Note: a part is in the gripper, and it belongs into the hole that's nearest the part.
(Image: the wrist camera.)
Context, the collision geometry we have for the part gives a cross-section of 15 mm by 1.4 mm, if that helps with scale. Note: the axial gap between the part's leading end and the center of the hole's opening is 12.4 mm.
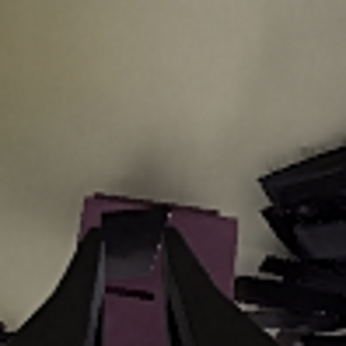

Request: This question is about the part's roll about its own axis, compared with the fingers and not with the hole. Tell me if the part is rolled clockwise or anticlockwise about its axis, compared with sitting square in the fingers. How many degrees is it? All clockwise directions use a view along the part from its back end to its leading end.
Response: Anticlockwise, 5°

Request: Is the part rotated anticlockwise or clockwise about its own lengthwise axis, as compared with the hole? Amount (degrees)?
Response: Anticlockwise, 14°

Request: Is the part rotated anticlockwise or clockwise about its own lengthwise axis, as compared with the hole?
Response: Anticlockwise

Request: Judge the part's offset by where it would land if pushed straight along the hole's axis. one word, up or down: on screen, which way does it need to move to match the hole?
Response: down

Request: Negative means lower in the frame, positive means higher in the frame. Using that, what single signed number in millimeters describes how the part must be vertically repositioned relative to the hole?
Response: -2 mm

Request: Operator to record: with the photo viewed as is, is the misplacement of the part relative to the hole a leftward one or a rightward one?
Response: Leftward

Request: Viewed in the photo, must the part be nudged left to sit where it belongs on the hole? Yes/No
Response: No

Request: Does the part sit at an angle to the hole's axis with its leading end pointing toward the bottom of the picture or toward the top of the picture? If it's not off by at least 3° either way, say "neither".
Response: neither

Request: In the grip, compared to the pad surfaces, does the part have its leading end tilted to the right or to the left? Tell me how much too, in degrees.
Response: Left, 3°
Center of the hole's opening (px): (128, 292)
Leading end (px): (123, 276)
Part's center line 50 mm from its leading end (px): (133, 223)
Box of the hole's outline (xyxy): [101, 285, 155, 300]
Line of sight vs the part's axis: 14°
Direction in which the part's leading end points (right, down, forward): [0.05, 0.38, 0.92]
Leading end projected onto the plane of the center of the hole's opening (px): (121, 285)
